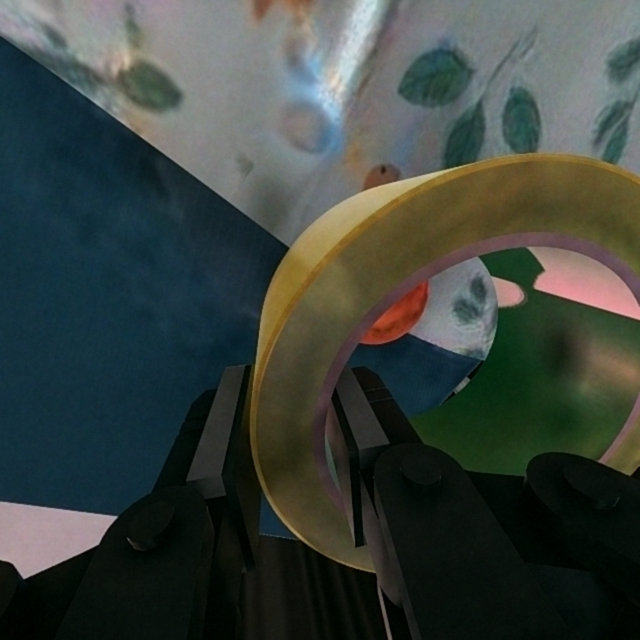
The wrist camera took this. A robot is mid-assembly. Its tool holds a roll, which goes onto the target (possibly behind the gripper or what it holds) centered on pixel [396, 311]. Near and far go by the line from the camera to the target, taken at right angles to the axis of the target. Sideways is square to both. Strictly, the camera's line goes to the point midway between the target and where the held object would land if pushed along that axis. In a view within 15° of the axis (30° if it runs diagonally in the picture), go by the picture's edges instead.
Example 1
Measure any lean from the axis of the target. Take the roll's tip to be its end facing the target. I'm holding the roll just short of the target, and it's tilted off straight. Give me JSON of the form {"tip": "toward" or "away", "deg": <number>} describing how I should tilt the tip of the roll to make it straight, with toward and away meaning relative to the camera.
{"tip": "toward", "deg": 8}

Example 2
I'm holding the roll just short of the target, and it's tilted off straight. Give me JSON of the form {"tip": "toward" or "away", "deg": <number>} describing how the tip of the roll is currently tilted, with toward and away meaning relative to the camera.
{"tip": "away", "deg": 8}

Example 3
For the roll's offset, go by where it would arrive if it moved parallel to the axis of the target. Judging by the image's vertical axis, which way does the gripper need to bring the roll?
Up

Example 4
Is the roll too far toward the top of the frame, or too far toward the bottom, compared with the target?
Too far toward the bottom

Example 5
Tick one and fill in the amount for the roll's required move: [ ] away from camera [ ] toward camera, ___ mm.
Toward camera, 4 mm

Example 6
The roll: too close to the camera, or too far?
Too far

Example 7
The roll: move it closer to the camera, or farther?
Closer
